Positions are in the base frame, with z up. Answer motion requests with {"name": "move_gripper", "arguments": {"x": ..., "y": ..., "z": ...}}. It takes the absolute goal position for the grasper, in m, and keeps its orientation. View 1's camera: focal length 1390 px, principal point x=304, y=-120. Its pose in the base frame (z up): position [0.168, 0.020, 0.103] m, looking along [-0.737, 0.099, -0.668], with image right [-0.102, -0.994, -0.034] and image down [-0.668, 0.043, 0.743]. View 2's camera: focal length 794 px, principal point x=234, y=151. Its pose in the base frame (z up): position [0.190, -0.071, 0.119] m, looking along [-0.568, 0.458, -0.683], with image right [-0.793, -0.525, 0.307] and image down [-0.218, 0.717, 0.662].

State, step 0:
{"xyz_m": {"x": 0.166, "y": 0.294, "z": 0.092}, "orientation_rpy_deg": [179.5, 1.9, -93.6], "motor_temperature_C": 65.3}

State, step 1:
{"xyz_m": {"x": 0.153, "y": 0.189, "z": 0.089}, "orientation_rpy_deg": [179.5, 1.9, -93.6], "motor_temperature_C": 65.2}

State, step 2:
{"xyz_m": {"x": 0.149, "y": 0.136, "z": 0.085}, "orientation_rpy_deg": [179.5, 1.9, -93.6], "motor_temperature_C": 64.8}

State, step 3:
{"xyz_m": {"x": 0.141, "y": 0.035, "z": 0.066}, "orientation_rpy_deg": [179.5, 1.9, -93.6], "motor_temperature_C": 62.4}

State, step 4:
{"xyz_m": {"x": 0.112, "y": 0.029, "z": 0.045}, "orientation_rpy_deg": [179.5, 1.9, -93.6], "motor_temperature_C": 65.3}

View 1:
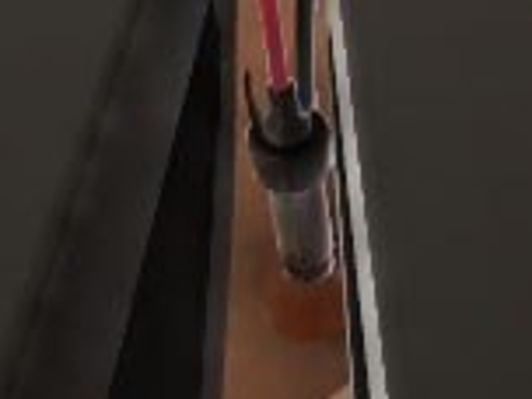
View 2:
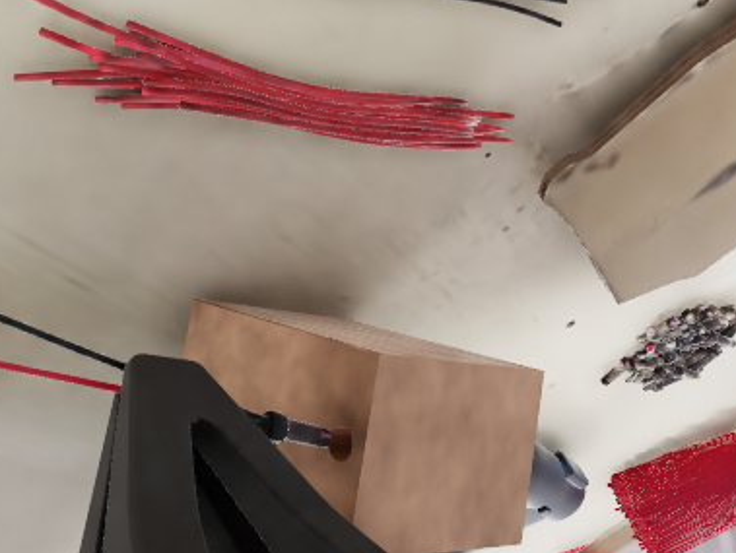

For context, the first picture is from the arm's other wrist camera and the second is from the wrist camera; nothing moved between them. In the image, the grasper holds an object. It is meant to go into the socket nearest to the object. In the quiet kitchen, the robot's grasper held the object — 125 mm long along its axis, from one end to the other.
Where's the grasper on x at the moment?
0.112

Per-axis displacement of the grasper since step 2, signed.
{"x": -0.037, "y": -0.107, "z": -0.040}
